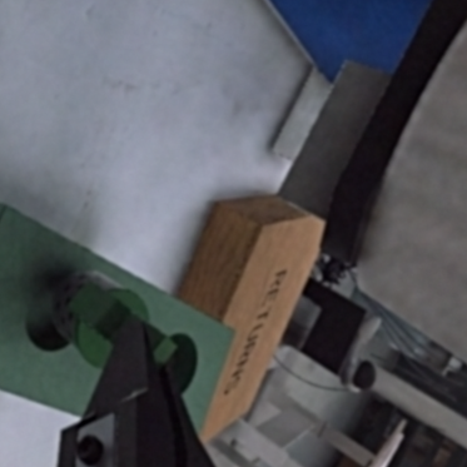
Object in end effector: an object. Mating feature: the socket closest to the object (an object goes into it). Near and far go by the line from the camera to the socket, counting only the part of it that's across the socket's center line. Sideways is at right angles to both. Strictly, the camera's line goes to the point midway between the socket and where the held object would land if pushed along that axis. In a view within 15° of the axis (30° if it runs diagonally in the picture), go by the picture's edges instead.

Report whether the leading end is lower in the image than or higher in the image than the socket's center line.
higher
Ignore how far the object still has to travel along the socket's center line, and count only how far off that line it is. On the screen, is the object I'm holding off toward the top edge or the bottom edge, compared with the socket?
top
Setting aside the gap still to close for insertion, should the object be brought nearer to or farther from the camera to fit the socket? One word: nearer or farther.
nearer
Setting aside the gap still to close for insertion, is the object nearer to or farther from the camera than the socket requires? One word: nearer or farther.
farther
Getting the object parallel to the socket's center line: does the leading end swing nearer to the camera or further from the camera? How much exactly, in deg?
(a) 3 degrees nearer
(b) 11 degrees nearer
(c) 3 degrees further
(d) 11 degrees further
b
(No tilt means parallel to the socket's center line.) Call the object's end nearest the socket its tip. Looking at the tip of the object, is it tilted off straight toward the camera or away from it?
Away
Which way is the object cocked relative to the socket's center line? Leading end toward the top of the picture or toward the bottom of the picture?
up
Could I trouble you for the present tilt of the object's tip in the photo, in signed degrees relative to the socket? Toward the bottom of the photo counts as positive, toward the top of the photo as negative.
-8°
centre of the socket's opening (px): [57, 312]
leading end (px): [78, 300]
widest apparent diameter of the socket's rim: 80 px
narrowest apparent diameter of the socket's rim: 60 px
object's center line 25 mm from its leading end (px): [111, 326]
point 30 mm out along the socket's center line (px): [114, 338]
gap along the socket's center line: 2.7 mm
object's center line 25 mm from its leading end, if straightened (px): [126, 320]
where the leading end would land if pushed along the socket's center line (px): [73, 298]
